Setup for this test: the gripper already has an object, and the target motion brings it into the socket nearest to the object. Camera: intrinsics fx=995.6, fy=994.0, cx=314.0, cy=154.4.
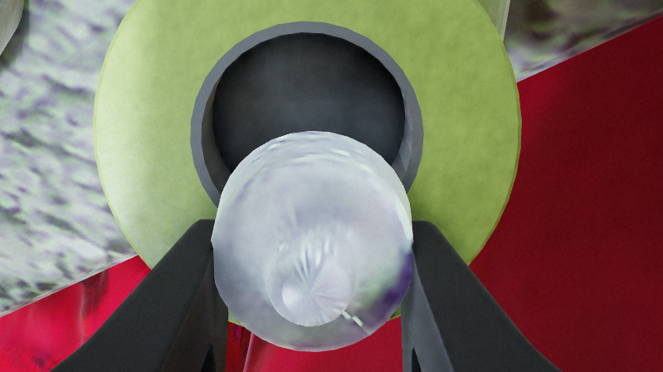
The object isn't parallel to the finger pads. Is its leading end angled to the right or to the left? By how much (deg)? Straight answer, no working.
right, 0.4°
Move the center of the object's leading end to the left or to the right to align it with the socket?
left
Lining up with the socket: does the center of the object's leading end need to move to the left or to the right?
left
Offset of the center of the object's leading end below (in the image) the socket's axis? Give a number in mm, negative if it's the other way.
7
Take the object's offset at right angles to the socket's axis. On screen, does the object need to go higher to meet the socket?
Yes
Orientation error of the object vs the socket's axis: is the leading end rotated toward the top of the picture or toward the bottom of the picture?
up
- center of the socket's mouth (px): (306, 138)
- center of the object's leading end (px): (314, 220)
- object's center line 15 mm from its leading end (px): (311, 269)
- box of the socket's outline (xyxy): [201, 32, 412, 239]
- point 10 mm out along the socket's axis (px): (305, 155)
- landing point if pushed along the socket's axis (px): (315, 193)
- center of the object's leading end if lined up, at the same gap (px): (304, 160)
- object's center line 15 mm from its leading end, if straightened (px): (312, 262)
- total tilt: 3.2°
